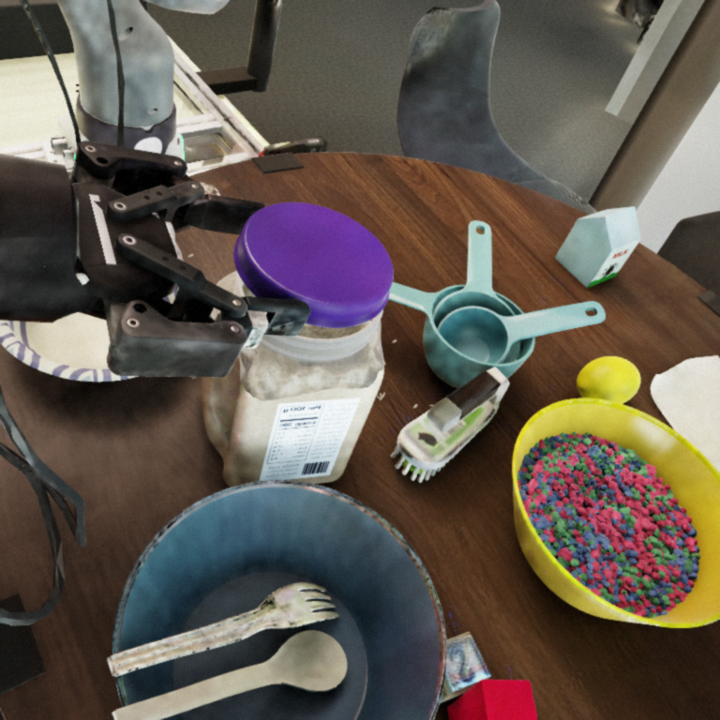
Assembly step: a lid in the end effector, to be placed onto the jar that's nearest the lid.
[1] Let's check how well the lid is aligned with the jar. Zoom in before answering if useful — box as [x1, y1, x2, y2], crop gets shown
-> [180, 140, 430, 390]
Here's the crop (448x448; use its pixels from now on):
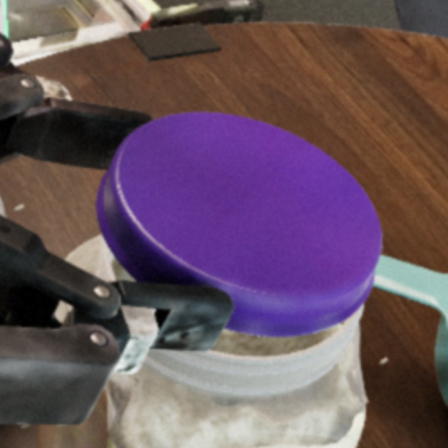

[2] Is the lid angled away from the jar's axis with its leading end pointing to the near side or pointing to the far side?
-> near side

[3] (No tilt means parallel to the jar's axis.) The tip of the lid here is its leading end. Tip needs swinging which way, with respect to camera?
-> Away from the camera.

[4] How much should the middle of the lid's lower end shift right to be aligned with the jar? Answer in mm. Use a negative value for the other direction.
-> 1.8

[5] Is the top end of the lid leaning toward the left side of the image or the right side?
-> Right side

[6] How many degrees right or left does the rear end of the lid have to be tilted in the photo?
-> 5° left.

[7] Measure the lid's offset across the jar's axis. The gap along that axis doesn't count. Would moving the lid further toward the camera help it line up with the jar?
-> Yes

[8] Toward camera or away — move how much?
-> 5.5 mm toward the camera.
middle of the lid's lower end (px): (239, 232)
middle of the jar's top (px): (237, 262)
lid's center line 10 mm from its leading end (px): (247, 209)
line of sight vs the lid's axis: 52°
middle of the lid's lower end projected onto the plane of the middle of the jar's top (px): (234, 249)
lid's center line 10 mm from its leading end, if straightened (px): (245, 209)
